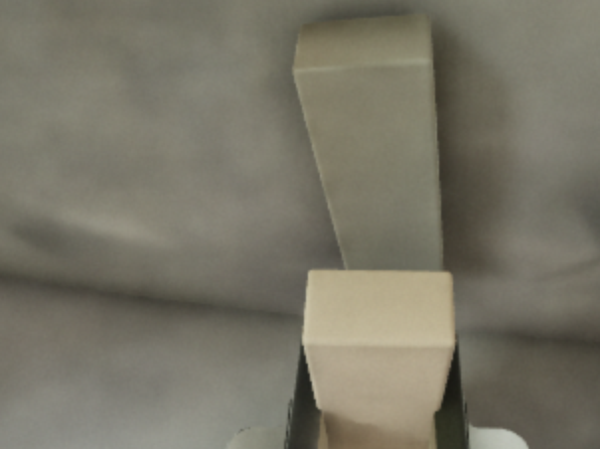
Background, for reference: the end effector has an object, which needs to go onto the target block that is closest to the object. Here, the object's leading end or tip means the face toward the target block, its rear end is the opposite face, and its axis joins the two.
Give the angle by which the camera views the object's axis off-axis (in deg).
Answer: 65
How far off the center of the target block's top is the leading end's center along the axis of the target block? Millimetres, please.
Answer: 28.2 mm
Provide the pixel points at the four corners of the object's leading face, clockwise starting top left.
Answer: (308, 267), (452, 269), (424, 420), (333, 419)
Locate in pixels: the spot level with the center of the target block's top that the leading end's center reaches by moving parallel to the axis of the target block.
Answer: (381, 255)
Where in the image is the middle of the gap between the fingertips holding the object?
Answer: (379, 354)
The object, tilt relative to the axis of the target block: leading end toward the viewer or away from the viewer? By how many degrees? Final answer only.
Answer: 1° away
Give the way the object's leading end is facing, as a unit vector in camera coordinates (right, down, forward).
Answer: [0.01, -0.81, 0.58]
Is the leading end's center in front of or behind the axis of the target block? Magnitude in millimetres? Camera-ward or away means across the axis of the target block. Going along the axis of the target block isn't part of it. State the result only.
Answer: 22.1 mm behind
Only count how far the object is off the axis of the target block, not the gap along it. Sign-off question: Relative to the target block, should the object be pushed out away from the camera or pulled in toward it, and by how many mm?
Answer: In toward the camera, 22.1 mm
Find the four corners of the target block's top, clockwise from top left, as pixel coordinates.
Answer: (289, 68), (434, 58), (445, 285), (348, 289)
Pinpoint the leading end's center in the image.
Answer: (379, 361)
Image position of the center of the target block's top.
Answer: (382, 198)
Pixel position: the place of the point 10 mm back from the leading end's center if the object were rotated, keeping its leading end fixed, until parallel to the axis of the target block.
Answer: (378, 404)
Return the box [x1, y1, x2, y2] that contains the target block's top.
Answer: [289, 58, 445, 289]
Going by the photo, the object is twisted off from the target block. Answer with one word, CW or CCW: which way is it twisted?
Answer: CW
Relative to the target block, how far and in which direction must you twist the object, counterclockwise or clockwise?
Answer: Twist it 6° counterclockwise.
